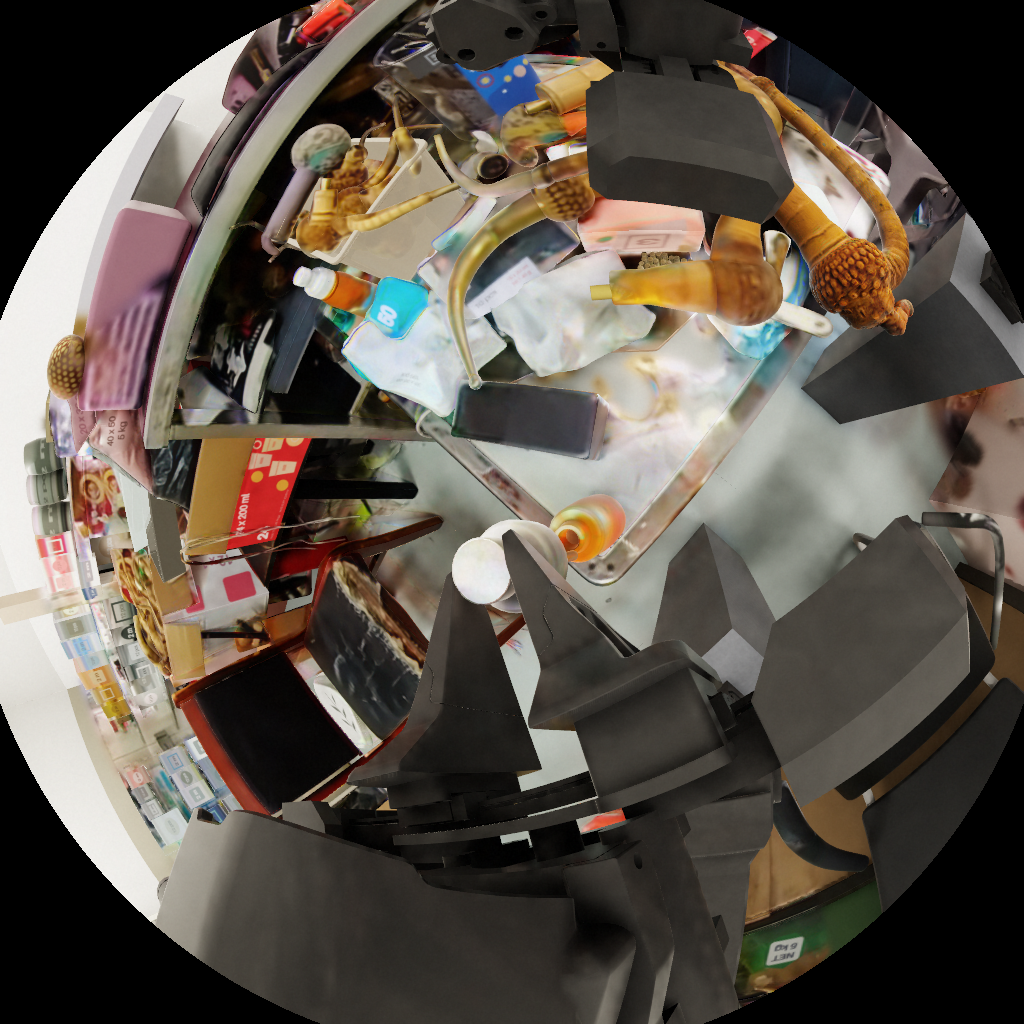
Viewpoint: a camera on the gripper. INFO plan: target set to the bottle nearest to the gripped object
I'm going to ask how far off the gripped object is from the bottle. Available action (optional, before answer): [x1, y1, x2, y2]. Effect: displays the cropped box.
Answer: [510, 510, 610, 610]
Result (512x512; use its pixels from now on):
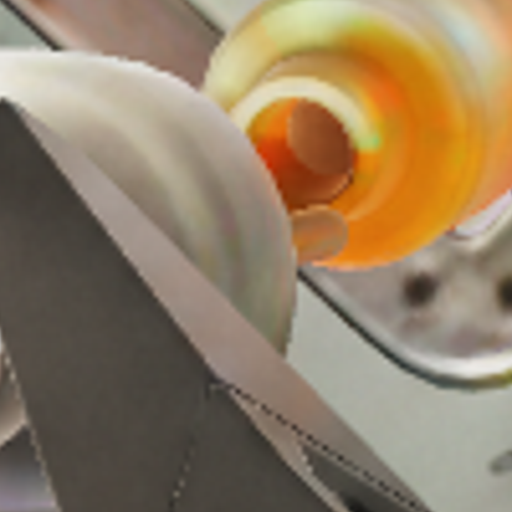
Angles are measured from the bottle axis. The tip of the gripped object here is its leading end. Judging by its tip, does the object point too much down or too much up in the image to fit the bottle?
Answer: down
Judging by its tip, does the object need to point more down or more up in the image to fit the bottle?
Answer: up
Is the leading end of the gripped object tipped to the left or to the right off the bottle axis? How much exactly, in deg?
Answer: Left, 2°
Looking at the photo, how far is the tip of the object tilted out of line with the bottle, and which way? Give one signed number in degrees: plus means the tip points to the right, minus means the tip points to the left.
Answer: -2°
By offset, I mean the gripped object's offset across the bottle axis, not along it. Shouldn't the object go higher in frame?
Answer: Yes
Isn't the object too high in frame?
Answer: No
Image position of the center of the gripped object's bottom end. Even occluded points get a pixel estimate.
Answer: x=324, y=232
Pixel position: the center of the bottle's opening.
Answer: x=297, y=153
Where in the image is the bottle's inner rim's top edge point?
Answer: x=298, y=96
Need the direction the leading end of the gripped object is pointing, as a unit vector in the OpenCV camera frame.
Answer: [0.40, 0.07, 0.91]
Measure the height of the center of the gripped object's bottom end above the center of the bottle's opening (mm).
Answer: 4.3 mm
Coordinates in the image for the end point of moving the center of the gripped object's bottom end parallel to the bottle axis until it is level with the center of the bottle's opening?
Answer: x=334, y=225
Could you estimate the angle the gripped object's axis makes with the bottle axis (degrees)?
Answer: 11°
